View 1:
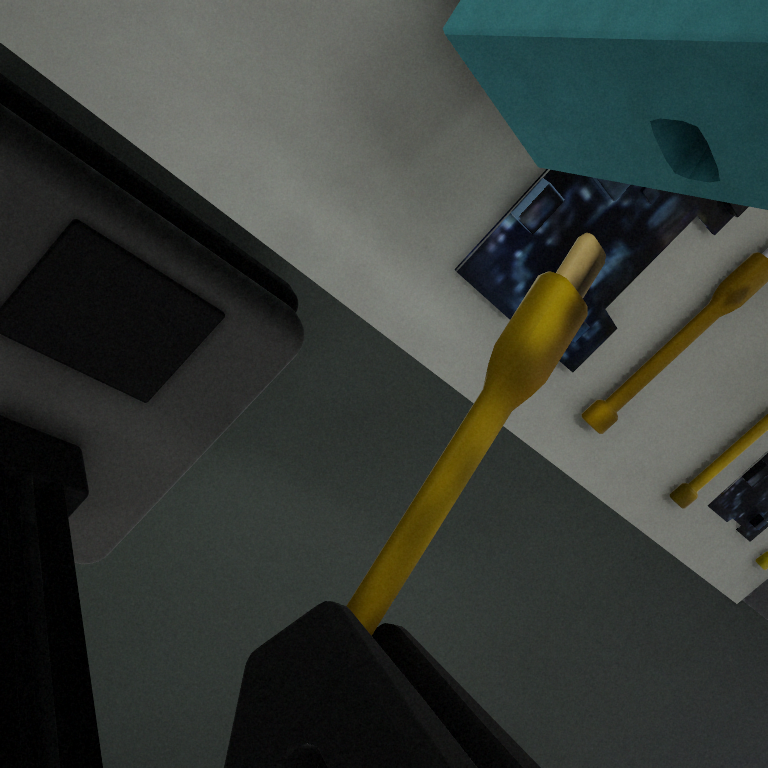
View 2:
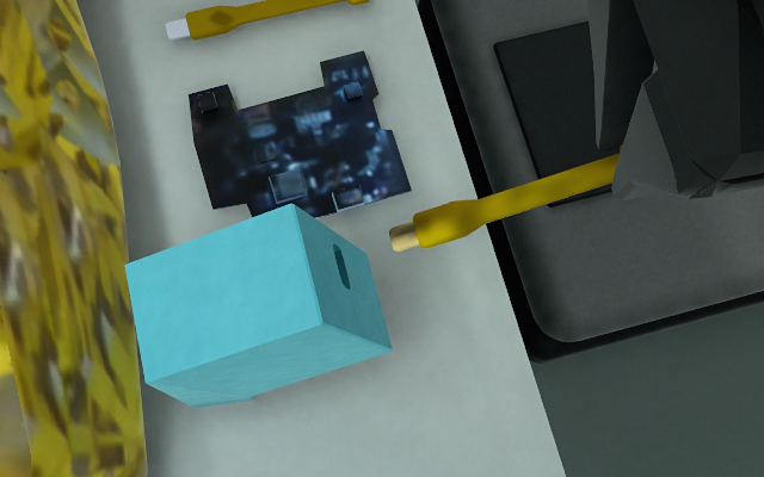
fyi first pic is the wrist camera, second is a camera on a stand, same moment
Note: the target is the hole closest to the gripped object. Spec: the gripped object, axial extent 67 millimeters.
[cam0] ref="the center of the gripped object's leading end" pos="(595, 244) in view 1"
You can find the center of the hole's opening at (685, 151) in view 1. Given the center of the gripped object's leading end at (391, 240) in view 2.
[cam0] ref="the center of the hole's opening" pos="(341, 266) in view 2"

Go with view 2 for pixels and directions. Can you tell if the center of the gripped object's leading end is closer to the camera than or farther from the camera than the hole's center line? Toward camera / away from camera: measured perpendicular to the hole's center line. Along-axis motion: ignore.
farther
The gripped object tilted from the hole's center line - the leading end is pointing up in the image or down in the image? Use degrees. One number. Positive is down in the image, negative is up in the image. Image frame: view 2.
-1
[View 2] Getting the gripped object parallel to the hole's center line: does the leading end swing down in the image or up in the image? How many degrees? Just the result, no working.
down, 1°
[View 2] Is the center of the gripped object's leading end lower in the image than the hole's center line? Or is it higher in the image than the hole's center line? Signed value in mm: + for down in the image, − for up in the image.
-1.9
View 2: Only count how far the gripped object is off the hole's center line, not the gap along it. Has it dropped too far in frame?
No
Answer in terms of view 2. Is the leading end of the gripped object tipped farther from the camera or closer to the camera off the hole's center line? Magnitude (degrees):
0°
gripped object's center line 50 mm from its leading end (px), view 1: (387, 574)
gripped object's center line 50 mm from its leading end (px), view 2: (584, 178)
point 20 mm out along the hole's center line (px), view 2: (416, 240)
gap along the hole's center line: 12.3 mm
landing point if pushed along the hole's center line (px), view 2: (347, 256)
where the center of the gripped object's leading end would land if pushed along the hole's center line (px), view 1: (644, 164)
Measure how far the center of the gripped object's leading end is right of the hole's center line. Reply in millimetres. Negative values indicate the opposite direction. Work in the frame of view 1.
-3.5
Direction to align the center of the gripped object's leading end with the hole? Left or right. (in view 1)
right
